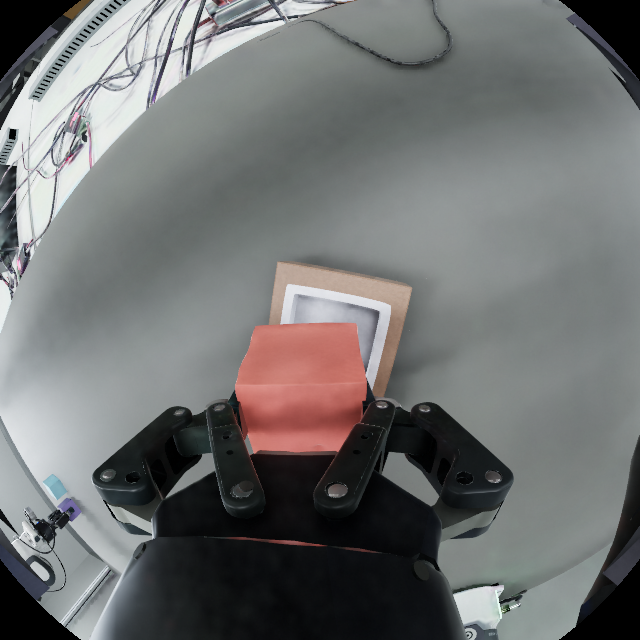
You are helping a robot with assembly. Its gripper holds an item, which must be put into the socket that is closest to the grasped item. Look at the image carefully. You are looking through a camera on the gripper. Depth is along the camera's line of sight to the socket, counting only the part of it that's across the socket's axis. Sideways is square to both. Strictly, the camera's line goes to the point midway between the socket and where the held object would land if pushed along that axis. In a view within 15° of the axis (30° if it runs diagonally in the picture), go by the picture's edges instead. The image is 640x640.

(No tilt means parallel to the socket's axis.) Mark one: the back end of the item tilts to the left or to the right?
right

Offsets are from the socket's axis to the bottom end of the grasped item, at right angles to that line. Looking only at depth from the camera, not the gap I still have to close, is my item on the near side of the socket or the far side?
It's on the far side.

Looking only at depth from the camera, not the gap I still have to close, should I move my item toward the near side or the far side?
Toward the near side.

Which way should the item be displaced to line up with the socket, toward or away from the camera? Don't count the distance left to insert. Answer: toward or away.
toward

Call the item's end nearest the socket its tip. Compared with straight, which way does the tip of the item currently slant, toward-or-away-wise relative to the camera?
Toward the camera

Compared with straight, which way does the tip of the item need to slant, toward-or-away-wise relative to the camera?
Away from the camera

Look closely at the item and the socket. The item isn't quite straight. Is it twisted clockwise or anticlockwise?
anticlockwise

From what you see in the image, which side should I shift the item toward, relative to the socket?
The right

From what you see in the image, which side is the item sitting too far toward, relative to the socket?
The left
